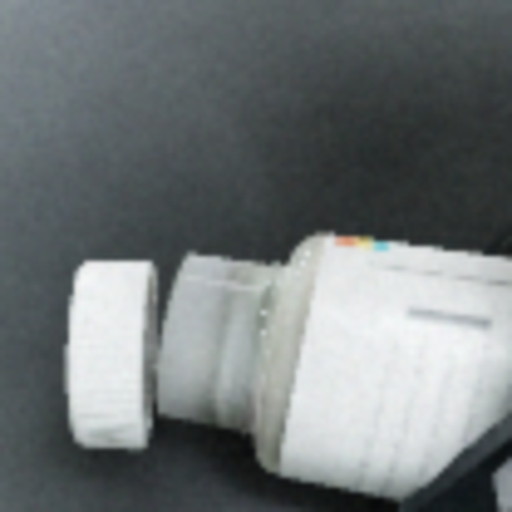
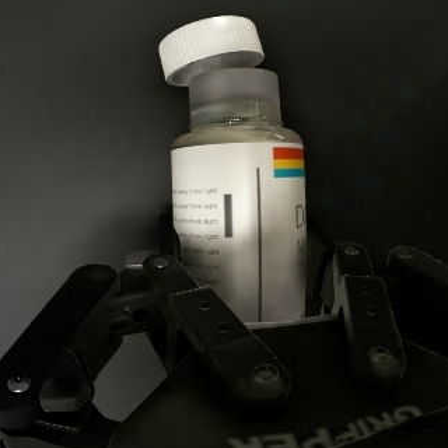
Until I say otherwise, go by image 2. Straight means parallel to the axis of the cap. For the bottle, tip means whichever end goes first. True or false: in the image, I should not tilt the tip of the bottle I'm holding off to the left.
False

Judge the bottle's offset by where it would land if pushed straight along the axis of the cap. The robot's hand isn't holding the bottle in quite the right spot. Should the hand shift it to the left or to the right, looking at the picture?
It should shift it to the left.

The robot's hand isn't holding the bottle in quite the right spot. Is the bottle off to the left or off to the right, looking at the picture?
It's off to the right.
